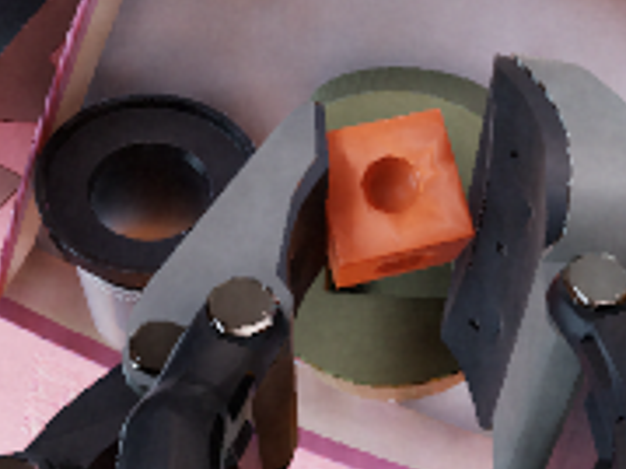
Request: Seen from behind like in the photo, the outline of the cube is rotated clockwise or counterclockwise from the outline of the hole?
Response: counterclockwise
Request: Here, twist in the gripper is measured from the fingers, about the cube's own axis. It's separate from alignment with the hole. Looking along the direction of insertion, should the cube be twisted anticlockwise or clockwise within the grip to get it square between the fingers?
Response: clockwise
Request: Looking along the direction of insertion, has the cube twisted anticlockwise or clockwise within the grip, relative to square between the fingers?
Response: anticlockwise
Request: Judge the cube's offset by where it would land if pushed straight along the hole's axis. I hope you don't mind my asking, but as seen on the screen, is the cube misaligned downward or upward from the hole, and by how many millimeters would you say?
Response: Downward, 2.2 mm
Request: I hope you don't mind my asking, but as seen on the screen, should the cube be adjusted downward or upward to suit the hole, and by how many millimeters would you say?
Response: Upward, 2.2 mm
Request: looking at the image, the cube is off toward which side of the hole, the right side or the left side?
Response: the left side
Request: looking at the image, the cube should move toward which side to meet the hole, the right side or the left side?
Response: the right side
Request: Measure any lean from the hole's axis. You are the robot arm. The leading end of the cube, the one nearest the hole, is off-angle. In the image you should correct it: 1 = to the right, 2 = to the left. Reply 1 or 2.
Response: 1
